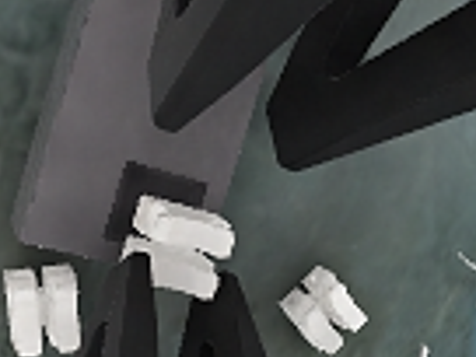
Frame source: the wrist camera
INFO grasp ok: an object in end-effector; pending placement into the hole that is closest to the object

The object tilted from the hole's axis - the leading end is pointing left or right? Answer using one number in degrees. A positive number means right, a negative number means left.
+1
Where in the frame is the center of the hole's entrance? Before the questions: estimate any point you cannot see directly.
(156, 210)
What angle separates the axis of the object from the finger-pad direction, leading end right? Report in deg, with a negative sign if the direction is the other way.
0
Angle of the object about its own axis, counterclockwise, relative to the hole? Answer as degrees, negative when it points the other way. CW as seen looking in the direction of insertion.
0
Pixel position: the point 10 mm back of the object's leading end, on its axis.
(182, 253)
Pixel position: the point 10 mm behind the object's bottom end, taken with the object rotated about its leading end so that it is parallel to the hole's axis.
(183, 252)
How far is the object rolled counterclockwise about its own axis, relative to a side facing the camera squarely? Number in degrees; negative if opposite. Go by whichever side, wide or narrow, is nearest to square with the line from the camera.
+27
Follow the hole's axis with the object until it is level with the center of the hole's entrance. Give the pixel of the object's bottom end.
(164, 236)
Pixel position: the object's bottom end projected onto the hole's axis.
(160, 213)
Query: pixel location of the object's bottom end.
(167, 239)
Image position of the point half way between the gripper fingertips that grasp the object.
(173, 269)
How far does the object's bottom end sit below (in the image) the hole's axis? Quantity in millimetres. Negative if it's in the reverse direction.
+6.1
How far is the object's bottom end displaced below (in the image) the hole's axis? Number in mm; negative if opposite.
+6.1
